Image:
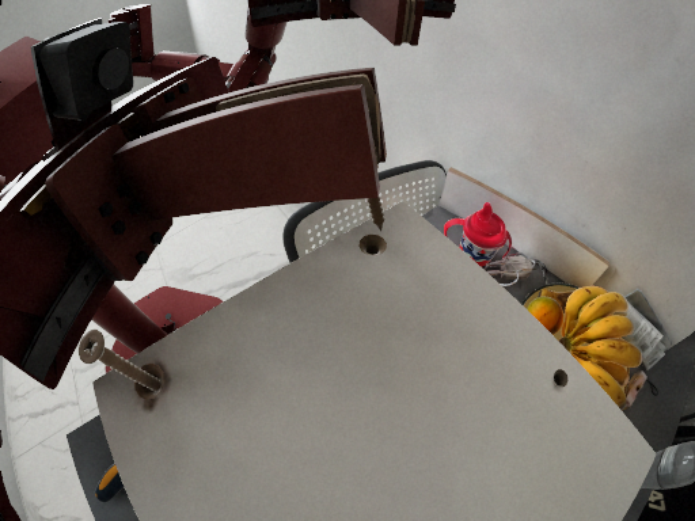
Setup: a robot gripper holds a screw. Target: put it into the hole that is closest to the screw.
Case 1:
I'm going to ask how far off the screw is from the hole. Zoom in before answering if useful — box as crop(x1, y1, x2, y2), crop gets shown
crop(300, 170, 440, 310)
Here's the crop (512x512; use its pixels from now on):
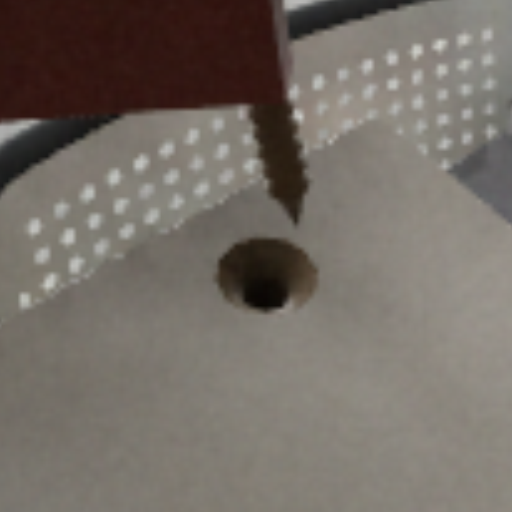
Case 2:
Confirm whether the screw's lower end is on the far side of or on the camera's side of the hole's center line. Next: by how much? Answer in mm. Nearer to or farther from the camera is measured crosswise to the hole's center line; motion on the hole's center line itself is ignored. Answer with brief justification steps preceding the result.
Leading end at [297, 228], hole at [266, 275]
Gap along the axis ≈ 0.7 mm
Pushed straight in, it lands at [297, 234]
Its miss has a component of 43.8 px away from the camera
Scale that way ≈ 9.88 px/mm
Offset = 43.8 / 9.88 = 4.4 mm
=> 4.4 mm to the far side
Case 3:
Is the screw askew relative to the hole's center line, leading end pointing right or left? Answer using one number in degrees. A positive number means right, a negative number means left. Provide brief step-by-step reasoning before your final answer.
Leading end at [297, 228]
10 mm back along its center line: [275, 130]
If it were straight, that would be at [307, 132]
The difference has a component of 31.7 px left
At about 14.17 px/mm, that's 31.7 / 14.17 = 2.2 mm
Its top leans asin(2.2 / 10) = 13° that way, so its leading end points right
=> +13
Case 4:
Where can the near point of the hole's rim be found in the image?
[263, 309]
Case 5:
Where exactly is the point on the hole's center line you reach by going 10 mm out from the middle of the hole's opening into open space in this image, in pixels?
[273, 181]
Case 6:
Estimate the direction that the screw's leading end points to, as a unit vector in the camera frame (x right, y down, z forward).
[0.24, 0.62, 0.75]
